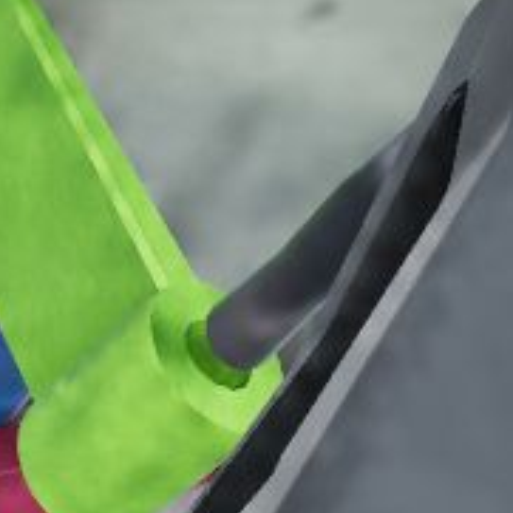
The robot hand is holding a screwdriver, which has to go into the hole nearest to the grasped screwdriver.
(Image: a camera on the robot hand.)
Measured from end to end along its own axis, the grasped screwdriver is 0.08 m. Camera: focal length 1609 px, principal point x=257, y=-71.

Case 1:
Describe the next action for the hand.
Swing the screwdriver's back end 15.3 degrees farther from the camera, pivoting on its leading end. Move the screwdriver 7.4 mm farther from the camera. Then guide it straight in.

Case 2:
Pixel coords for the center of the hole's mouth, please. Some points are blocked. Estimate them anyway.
x=218, y=354

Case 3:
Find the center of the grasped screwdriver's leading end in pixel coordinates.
x=237, y=334

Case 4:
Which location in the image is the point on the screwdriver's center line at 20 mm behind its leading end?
x=341, y=248

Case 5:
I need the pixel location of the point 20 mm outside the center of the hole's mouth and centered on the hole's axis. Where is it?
x=340, y=252

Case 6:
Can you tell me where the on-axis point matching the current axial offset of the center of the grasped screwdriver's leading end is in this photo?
x=272, y=308

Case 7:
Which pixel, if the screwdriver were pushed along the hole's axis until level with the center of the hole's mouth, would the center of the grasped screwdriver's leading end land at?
x=182, y=381
